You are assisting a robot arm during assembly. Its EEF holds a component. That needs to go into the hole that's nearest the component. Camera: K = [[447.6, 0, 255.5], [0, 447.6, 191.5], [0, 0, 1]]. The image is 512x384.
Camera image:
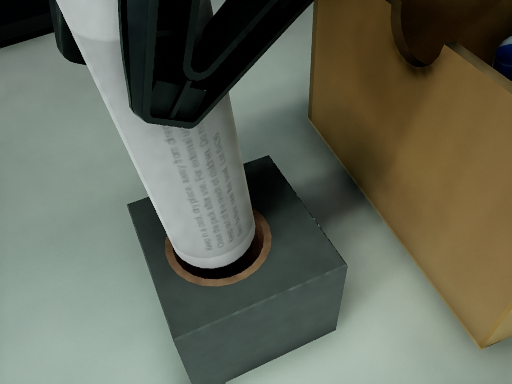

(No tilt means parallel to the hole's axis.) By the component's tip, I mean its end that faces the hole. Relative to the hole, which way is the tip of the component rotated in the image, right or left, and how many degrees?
Right, 4.4 degrees

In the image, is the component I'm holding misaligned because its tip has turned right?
Yes

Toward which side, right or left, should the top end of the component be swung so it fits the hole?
right

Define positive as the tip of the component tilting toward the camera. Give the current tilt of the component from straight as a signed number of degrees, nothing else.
-2.3

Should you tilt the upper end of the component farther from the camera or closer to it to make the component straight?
farther

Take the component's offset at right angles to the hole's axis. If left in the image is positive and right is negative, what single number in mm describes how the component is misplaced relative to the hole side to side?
+0.8 mm

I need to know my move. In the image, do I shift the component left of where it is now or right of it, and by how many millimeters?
Right of it, 0.8 mm

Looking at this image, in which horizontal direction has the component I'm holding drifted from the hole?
To the left.

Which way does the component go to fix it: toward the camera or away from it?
Toward the camera, 1.4 mm.

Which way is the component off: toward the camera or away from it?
Away from the camera, 1.4 mm.

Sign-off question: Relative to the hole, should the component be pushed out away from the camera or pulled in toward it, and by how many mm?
In toward the camera, 1.4 mm
